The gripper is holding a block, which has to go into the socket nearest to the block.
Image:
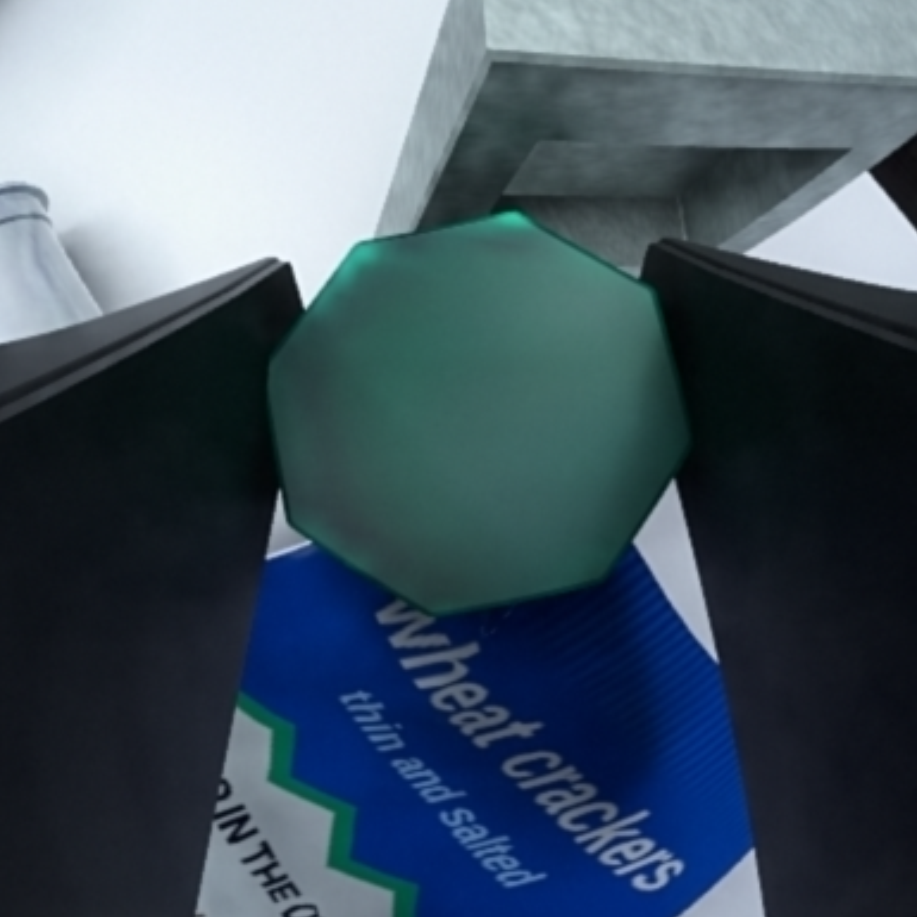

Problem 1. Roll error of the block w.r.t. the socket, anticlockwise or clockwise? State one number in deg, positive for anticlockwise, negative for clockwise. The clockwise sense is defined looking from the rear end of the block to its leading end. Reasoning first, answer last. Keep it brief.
Across its leading end, its midline runs from (370, 278) to (521, 247)
Matched to the socket, that would run from (369, 274) to (518, 251)
So it's rolled about 14° anticlockwise
Answer: +14

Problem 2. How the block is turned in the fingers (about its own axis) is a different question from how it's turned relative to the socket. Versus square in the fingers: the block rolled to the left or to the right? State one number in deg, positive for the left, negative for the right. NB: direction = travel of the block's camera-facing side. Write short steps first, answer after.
Across its leading end, its midline runs from (370, 278) to (521, 247)
Square in the fingers, that would run from (370, 277) to (521, 248)
So it's rolled about 2° to the left
Answer: +2

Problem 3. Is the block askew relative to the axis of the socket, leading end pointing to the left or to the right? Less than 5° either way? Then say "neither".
Left

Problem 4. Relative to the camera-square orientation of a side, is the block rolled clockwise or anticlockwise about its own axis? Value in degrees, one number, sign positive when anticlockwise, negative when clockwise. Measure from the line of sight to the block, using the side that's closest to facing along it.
+1

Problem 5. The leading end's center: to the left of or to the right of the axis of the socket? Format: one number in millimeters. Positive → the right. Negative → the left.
-23.6

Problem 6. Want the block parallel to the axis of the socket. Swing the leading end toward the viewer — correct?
No

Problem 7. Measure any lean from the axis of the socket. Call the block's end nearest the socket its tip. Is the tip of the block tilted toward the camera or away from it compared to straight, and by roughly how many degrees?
Toward the camera, 6°
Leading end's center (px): (446, 263)
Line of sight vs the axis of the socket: 72°
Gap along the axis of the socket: 4.1 mm
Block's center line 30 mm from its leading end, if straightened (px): (448, 512)
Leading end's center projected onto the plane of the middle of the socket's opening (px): (445, 232)
